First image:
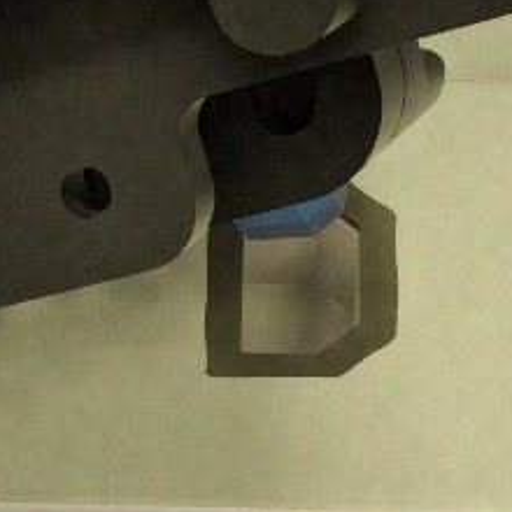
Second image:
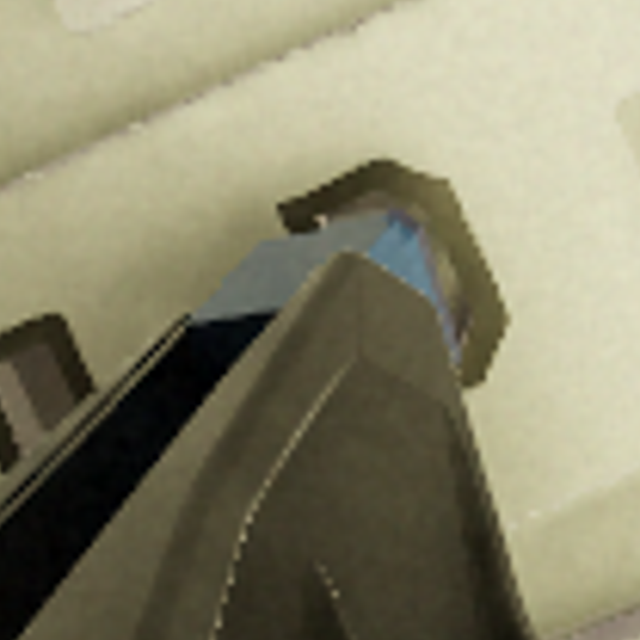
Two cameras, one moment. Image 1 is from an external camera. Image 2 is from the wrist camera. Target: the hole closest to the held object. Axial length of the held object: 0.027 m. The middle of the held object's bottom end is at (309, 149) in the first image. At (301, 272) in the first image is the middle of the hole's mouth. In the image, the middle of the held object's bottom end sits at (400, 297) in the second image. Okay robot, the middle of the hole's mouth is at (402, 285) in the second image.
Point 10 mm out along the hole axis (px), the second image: (399, 292)
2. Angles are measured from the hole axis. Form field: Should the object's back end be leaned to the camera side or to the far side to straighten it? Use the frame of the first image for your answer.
The back end should be leaned 13° to the far side.
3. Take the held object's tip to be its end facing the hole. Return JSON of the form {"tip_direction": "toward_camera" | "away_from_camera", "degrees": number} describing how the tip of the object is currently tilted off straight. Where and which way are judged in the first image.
{"tip_direction": "away_from_camera", "degrees": 13}
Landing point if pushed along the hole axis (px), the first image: (303, 273)
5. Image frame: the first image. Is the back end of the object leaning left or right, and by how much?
Left, 22°
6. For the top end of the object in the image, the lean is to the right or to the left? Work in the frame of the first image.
left
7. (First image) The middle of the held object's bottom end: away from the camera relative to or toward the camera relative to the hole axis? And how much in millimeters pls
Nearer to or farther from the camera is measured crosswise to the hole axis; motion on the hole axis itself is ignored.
0 mm
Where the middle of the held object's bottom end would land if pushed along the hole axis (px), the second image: (405, 285)
